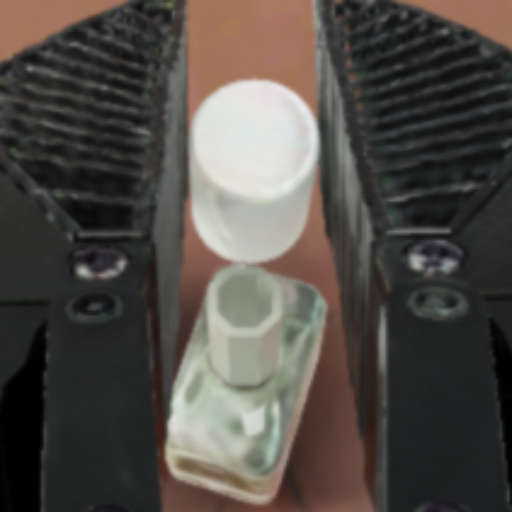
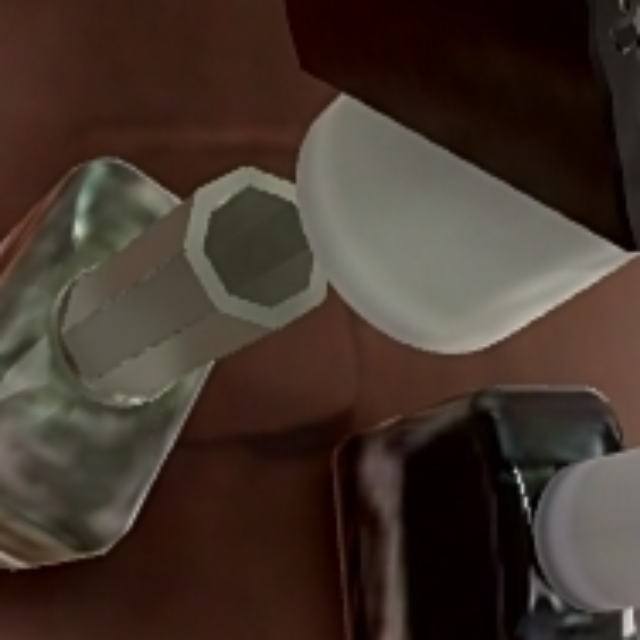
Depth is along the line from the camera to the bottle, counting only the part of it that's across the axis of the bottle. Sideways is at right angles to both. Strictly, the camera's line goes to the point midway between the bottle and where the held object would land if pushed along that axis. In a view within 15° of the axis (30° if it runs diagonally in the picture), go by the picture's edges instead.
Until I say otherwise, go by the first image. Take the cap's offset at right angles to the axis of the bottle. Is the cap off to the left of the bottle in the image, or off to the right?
It's off to the right.
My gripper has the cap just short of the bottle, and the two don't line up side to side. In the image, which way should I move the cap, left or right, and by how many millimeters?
Left, 1 mm
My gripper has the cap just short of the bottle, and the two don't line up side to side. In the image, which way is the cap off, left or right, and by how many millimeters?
Right, 1 mm
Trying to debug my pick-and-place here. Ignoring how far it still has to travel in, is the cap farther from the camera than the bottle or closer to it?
Farther
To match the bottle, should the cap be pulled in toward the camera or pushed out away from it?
Pulled in
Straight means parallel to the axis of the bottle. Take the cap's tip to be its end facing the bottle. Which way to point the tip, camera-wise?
Toward the camera.
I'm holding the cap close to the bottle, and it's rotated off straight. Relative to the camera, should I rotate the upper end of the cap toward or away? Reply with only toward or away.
away
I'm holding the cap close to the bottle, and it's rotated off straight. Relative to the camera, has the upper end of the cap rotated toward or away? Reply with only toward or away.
toward
